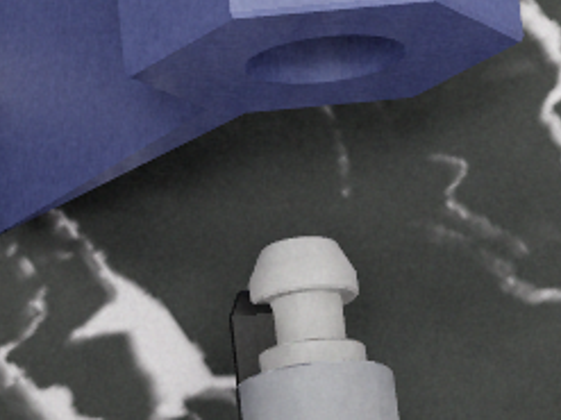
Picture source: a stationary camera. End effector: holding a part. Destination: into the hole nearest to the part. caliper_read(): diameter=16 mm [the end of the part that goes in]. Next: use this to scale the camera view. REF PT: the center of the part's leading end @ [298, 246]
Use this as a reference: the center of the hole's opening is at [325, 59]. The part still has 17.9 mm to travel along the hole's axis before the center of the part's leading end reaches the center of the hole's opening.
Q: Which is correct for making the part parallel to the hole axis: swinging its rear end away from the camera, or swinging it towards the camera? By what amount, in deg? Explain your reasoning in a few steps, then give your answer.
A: If it were straight, the part would be seen about 76° from end-on
It's seen about 75° from end-on
Its rear end leans 76 - 75 = 1° towards the camera, so its leading end points away from the camera
So: away, 1°

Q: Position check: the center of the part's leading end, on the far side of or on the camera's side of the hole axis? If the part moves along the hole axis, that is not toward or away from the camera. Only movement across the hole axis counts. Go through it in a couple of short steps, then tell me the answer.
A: Leading end at [298, 246], hole at [325, 59]
Gap along the axis ≈ 17.9 mm
Pushed straight in, it lands at [280, 78]
Its miss has a component of 13.4 px away from the camera
Scale that way ≈ 2.69 px/mm
Offset = 13.4 / 2.69 = 5.0 mm
So: far side

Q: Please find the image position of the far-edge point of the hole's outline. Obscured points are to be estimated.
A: [327, 81]

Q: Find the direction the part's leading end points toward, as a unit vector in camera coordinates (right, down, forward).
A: [-0.12, -0.94, 0.32]

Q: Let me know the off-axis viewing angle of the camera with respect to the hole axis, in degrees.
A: 74°

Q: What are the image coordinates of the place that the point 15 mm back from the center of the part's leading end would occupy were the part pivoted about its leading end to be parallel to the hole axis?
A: [314, 390]
